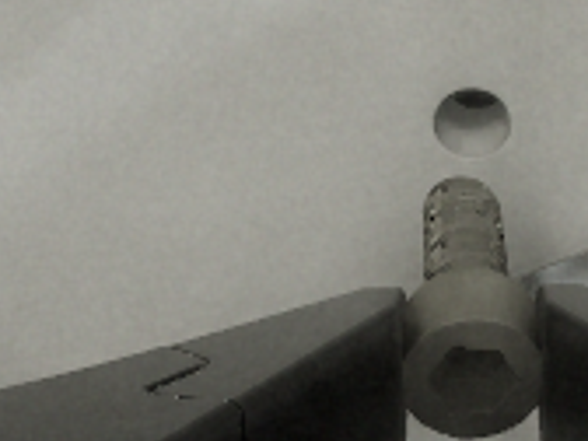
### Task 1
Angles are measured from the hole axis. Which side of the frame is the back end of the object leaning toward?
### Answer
Right
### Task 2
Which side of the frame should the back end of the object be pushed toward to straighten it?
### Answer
Left
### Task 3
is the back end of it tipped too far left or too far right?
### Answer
right
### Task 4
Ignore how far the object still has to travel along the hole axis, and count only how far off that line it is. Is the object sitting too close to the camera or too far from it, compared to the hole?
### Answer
Too far
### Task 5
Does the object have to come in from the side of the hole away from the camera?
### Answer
Yes
